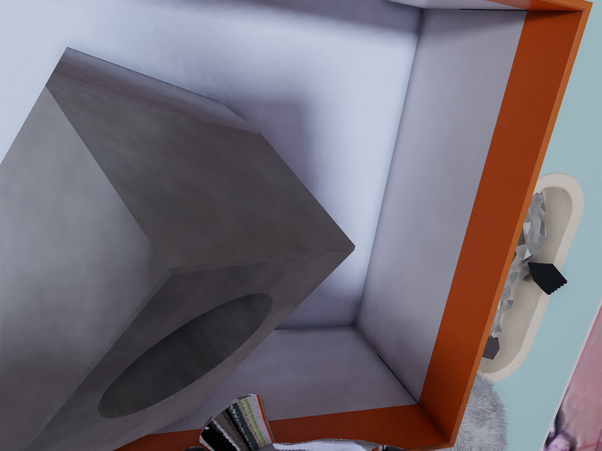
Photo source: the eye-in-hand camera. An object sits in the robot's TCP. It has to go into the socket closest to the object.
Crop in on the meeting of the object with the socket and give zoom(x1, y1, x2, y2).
zoom(0, 151, 300, 451)
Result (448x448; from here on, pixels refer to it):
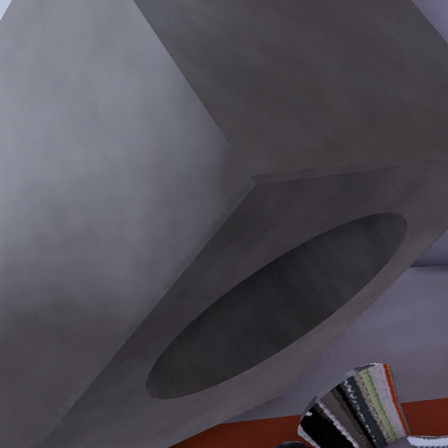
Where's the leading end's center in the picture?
(341, 393)
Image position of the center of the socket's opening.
(286, 306)
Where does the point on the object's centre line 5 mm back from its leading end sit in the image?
(364, 429)
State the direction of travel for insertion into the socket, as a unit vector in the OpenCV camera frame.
[-0.59, -0.73, 0.34]
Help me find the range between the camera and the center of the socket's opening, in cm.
10.3 cm
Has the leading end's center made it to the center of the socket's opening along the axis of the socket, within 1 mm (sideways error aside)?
no
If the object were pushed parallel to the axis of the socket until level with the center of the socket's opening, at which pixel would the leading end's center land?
(288, 310)
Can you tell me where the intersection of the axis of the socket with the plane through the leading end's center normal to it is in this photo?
(341, 391)
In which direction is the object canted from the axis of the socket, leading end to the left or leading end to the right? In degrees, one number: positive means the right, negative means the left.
0
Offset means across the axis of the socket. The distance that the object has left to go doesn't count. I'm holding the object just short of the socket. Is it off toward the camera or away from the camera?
It's off away from the camera.
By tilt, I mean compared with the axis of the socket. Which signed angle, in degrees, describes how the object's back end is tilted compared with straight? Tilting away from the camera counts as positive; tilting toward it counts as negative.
-10°
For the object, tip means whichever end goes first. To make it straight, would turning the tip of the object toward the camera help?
Yes
